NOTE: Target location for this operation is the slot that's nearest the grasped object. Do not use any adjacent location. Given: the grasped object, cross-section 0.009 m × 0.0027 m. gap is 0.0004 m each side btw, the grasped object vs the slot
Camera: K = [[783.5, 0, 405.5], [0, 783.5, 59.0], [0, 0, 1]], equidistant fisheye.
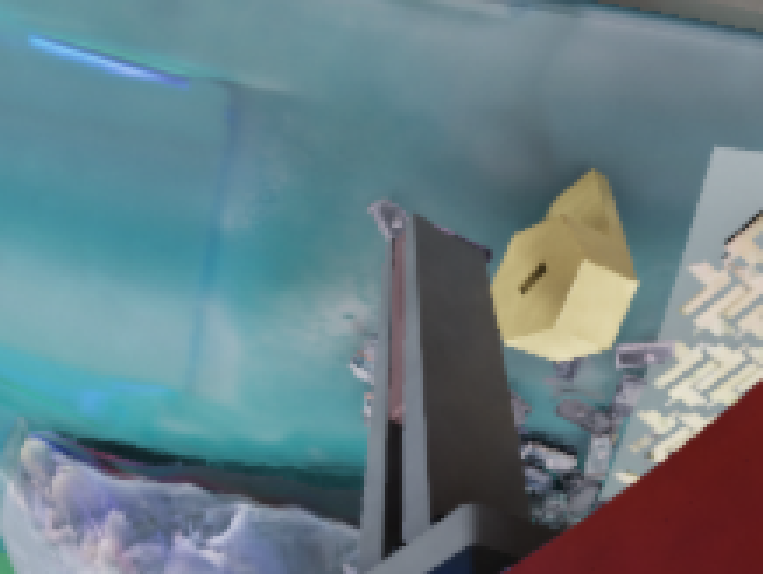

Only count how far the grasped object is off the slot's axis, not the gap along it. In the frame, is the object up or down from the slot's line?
It's down from the line in the frame.
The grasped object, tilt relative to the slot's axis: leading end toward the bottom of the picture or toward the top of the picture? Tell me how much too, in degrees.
Hard to tell from this view: somewhere between 14 degrees up and 15 degrees down. A closer look or another angle would help.
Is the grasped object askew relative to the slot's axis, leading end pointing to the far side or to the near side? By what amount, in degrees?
Can't tell exactly from this view: probably between 16 degrees to the near side and 13 degrees to the far side. A closer look or another angle would help.
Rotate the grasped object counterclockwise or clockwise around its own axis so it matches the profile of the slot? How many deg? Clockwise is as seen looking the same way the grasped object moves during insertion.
Can't tell exactly from this view: somewhere between 36 degrees clockwise and 1 degree counterclockwise. I'd look again from closer, or from another side.
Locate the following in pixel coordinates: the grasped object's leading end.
(481, 266)
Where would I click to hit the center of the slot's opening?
(533, 278)
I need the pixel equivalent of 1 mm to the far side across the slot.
2.5
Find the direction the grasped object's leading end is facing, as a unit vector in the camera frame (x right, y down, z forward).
[0.80, 0.45, 0.40]
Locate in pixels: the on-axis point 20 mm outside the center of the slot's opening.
(470, 252)
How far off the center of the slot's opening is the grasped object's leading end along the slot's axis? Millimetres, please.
14.3 mm
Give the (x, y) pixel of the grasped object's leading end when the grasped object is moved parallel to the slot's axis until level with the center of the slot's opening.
(525, 284)
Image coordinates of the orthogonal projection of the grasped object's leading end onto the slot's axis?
(489, 259)
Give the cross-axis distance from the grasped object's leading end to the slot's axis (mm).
2.8 mm
